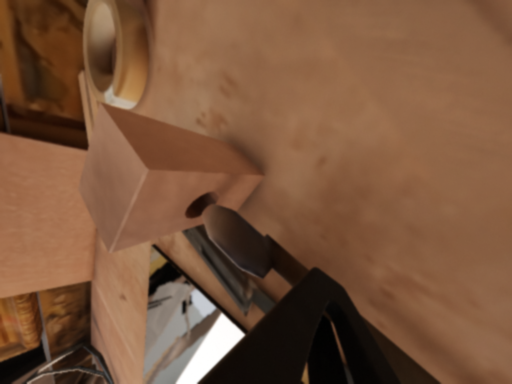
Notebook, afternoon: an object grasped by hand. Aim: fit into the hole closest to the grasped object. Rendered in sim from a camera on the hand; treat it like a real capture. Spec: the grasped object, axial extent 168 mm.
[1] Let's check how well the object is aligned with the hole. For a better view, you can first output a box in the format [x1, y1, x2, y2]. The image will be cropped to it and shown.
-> [130, 150, 330, 350]
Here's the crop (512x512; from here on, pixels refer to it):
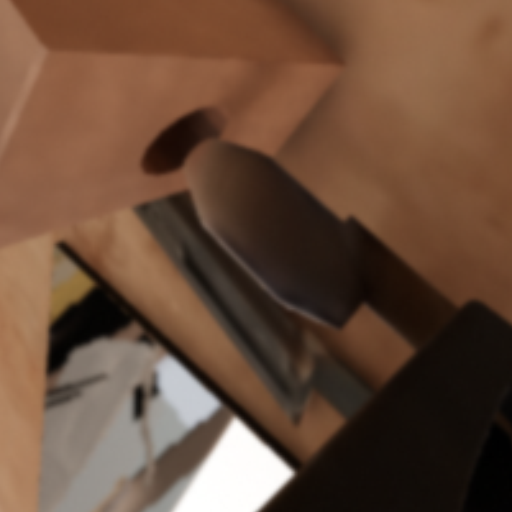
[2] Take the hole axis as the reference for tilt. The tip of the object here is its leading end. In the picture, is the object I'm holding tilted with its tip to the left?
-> Yes
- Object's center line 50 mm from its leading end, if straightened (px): [373, 373]
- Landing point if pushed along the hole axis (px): [191, 143]
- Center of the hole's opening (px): [187, 141]
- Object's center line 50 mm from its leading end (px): [401, 340]
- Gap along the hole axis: 3.3 mm
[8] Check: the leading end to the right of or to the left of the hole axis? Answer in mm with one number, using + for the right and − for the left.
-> 0.4
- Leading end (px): [200, 154]
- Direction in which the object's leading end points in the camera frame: [-0.76, -0.59, 0.27]
